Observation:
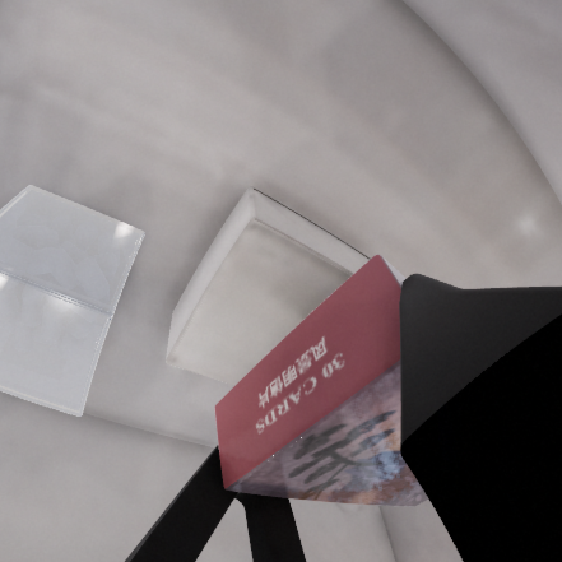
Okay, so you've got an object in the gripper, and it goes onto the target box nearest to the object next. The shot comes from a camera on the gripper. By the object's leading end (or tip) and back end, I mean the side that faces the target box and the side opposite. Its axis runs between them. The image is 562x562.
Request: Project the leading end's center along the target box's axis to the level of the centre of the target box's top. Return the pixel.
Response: (368, 340)

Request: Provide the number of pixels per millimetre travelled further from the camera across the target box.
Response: 1.6

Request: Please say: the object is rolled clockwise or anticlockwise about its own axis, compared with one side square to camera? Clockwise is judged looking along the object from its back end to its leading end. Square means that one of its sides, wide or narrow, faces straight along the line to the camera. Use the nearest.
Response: Anticlockwise

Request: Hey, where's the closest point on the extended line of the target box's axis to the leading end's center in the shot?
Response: (405, 426)

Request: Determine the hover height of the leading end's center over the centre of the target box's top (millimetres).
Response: 21.7 mm

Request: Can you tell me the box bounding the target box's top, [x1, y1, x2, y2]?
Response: [162, 214, 520, 447]

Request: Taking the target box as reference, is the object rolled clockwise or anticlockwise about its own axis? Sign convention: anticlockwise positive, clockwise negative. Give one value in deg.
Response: -6.8

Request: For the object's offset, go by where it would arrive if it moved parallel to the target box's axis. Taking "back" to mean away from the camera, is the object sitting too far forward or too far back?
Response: too far forward

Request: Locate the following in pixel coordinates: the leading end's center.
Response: (389, 391)

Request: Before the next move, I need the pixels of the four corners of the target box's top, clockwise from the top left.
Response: (253, 214), (520, 387), (439, 447), (162, 364)

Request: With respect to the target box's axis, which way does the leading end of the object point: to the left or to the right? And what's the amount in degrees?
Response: Left, 1.4 degrees

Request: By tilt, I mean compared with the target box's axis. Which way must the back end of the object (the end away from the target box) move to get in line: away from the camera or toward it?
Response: Toward it

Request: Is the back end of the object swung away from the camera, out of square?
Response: Yes

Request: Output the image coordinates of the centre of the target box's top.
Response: (386, 378)

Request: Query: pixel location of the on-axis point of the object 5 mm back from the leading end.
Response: (395, 405)

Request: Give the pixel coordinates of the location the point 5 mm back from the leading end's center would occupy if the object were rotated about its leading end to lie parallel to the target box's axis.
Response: (394, 405)
